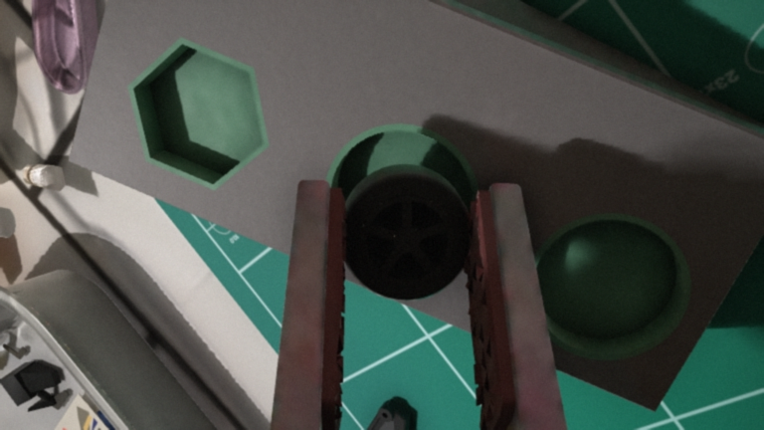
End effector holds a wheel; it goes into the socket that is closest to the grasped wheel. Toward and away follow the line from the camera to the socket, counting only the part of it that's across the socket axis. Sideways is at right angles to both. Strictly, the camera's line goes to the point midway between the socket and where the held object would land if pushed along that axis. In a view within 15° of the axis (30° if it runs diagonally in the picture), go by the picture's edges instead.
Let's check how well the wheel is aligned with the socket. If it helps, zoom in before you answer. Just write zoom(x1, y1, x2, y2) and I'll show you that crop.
zoom(280, 60, 580, 360)
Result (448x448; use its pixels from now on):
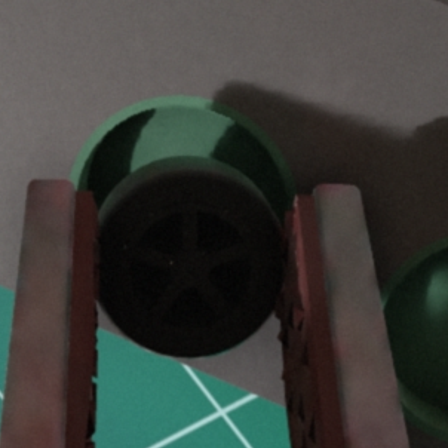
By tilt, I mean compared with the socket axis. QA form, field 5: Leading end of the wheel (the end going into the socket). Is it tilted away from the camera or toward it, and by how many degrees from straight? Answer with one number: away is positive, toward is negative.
7.3°
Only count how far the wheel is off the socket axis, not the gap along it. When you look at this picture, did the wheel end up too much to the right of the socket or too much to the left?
right
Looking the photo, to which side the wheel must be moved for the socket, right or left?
Left
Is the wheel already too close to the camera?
No
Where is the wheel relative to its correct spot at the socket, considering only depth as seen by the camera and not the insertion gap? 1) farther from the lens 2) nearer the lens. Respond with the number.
1
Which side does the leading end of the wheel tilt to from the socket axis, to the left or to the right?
left
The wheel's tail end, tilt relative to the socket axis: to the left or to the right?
right
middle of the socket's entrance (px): (180,211)
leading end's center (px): (184,245)
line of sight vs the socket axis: 18.1°
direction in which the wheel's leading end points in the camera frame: [-0.03, -0.25, 0.97]
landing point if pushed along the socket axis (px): (189,234)
